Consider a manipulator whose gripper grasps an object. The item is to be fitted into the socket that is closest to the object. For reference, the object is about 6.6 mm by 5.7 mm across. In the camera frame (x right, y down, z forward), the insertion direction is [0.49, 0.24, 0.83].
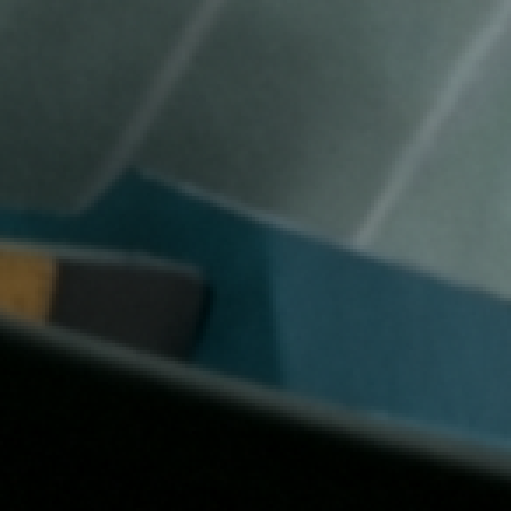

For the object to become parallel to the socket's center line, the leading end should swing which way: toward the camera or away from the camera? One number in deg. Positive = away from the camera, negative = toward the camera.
-2.4
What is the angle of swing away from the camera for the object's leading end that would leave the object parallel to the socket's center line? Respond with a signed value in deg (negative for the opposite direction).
-2.4
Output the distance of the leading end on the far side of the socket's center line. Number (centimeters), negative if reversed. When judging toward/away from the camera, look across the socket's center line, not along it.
-0.25
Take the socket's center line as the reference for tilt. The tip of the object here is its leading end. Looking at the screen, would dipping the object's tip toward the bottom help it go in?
Yes
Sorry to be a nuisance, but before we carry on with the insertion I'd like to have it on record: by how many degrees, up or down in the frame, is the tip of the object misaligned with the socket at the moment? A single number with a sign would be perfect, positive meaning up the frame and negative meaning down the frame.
+4.5°
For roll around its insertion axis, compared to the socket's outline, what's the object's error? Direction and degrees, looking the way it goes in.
Counterclockwise 8.5°
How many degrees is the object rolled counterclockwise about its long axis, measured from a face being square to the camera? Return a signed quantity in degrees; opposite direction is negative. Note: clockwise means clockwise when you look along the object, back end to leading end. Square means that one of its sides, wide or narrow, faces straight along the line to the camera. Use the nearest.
-10.0
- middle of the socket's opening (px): (143, 331)
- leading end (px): (157, 316)
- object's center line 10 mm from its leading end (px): (73, 312)
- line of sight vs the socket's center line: 28.5°
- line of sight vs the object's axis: 26.2°
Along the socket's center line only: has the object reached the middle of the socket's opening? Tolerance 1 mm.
no
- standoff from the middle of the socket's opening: 0.34 cm
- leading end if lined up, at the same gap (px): (115, 325)
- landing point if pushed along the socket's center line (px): (184, 322)
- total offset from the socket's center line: 0.27 cm
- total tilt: 5.1°
